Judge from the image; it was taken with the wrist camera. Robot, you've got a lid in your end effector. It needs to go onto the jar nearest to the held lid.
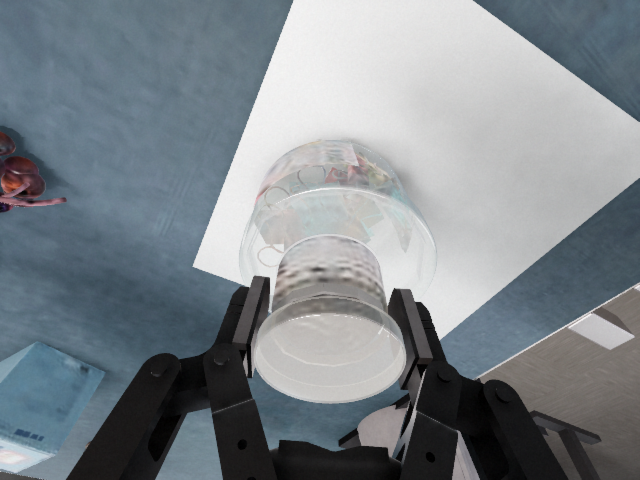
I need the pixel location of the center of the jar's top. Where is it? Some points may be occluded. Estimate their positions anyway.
[329, 333]
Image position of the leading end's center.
[329, 347]
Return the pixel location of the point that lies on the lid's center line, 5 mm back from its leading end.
[329, 358]
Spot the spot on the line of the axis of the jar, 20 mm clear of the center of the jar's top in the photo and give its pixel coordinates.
[329, 375]
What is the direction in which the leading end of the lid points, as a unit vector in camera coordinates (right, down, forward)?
[0.02, -0.59, 0.81]
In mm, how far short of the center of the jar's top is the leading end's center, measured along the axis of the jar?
10.2 mm
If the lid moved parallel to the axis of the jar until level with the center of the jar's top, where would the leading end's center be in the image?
[329, 326]
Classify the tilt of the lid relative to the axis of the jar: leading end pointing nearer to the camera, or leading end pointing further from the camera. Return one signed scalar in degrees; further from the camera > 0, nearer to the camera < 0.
1
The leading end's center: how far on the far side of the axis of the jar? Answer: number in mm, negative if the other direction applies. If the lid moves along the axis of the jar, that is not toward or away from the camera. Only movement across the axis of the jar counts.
-4.3
